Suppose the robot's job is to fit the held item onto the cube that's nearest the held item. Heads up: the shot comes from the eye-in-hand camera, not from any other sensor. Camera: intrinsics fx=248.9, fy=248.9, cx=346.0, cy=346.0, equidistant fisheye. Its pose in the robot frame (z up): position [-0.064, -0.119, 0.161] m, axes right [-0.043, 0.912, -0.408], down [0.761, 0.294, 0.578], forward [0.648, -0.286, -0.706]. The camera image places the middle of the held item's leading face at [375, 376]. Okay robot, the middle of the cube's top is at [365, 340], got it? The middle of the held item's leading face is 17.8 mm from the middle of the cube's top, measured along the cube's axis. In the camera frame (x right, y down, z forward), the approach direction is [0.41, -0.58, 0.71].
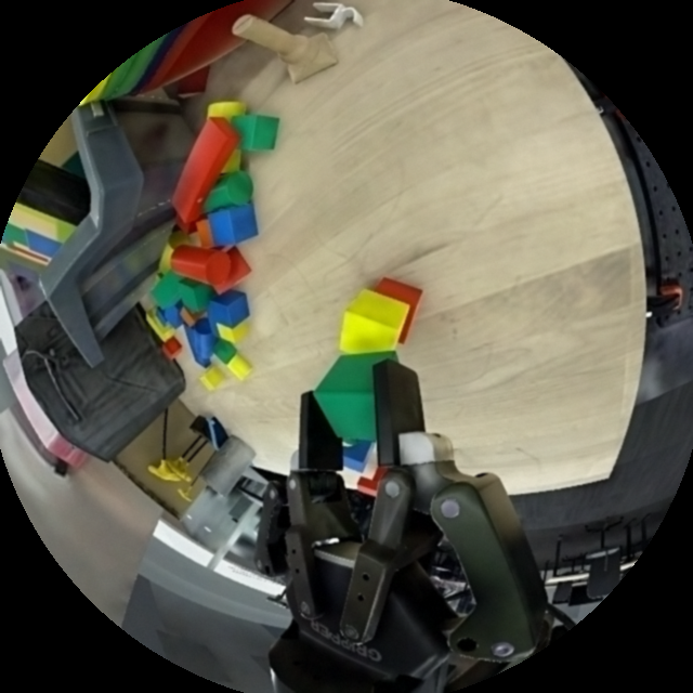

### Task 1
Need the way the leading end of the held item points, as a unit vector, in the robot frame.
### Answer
[0.07, -0.01, -1.00]
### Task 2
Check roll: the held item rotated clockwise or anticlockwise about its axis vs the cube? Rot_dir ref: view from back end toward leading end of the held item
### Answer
Anticlockwise
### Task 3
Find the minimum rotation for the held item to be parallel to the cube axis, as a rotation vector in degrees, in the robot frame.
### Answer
[1, 4, 0]
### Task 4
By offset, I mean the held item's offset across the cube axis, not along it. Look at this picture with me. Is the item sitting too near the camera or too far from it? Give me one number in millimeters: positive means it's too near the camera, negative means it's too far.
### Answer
-1.7 mm
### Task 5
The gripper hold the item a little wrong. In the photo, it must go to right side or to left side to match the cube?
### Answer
Left side
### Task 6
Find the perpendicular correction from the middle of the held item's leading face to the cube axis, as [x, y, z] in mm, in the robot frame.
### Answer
[-5.1, -12.3, 0.0]
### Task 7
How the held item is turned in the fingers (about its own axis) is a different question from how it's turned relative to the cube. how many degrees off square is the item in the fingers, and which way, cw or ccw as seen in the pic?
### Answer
19° cw
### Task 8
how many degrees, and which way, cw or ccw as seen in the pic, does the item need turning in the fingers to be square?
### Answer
19° ccw
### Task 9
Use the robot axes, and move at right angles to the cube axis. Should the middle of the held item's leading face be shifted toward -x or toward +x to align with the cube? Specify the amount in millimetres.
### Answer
-x, 5.1 mm
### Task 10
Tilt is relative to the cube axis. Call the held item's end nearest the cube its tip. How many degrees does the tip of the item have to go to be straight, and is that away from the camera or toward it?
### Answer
4°, toward the camera
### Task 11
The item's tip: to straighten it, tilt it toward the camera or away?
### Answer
Toward, by 4°.
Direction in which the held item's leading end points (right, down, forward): [0.39, -0.53, 0.75]
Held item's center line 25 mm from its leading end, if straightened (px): [356, 413]
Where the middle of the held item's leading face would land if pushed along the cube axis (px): [385, 354]
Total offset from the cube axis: 13.4 mm
